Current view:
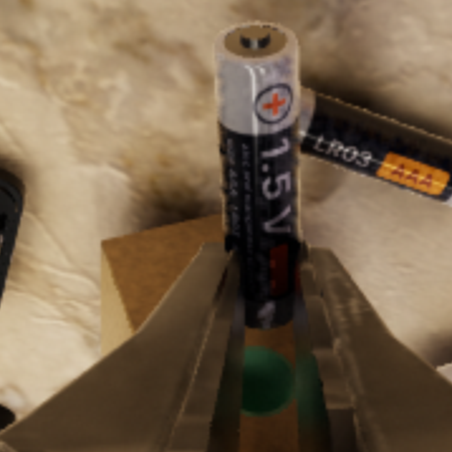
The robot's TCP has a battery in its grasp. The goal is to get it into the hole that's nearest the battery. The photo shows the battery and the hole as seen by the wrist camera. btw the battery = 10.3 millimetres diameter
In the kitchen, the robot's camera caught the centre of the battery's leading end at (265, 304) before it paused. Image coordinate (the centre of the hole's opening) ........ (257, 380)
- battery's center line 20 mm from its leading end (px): (260, 192)
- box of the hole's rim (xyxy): [220, 350, 293, 413]
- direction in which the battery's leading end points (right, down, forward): [0.02, 0.87, 0.50]
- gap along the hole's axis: 17 mm
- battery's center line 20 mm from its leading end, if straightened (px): (278, 201)
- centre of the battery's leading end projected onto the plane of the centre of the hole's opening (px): (255, 377)
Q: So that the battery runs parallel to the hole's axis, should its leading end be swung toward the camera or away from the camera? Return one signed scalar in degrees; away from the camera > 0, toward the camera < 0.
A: 4
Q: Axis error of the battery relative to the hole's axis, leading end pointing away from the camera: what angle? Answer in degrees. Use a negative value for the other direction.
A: -4
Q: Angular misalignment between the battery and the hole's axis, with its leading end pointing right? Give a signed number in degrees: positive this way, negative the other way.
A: 7
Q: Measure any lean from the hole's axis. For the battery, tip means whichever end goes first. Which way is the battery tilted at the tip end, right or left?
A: Right
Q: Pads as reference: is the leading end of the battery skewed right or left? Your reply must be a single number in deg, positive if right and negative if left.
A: 1
